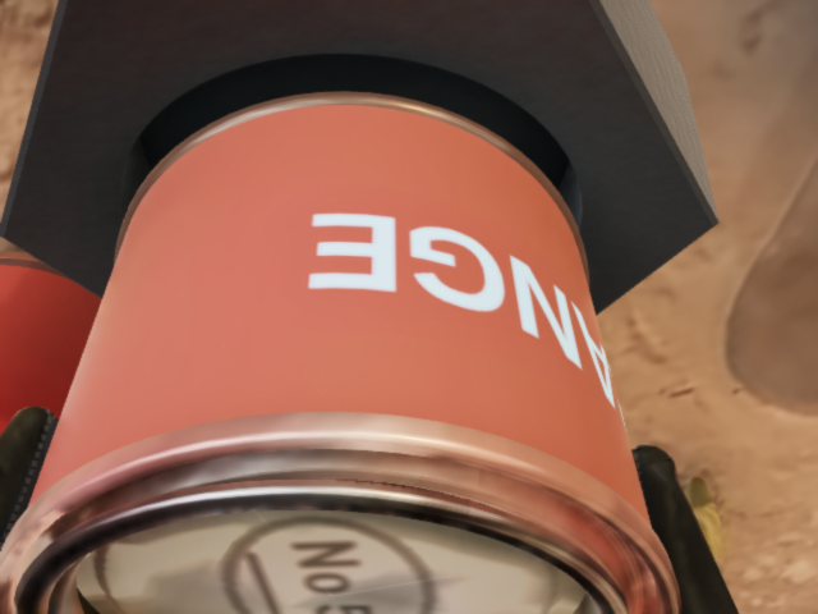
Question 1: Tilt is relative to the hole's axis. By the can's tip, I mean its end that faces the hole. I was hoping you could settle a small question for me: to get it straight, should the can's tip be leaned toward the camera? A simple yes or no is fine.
Yes
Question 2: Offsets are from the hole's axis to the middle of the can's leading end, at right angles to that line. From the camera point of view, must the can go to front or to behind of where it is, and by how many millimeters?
To behind, 5.6 mm
